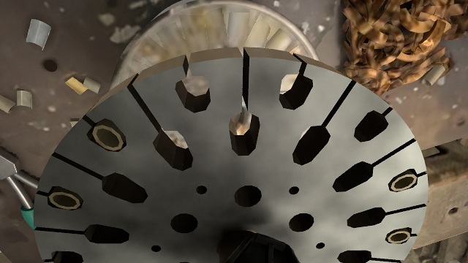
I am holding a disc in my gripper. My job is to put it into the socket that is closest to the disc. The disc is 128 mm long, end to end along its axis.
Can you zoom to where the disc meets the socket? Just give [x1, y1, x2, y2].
[180, 70, 290, 180]
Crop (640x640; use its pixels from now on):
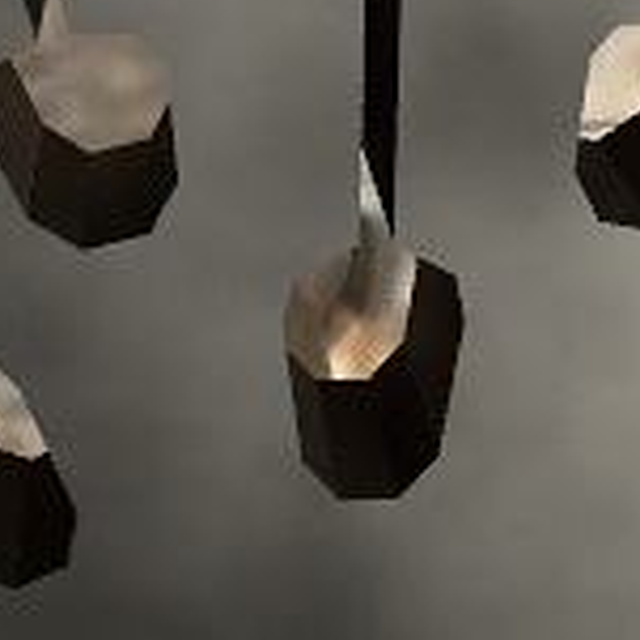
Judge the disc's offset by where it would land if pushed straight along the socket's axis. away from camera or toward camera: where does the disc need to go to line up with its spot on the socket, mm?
toward camera, 5.4 mm
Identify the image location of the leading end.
(259, 329)
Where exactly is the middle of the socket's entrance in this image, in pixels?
(254, 268)
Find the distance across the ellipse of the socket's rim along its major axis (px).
238
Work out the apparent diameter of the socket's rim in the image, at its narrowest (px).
217
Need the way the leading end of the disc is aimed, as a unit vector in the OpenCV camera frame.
[-0.09, -0.46, 0.88]
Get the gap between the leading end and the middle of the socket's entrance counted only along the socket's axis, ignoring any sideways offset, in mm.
3.3
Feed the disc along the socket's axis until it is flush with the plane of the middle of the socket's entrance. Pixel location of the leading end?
(255, 316)
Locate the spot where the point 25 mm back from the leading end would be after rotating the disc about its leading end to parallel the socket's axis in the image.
(295, 445)
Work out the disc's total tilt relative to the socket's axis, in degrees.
4
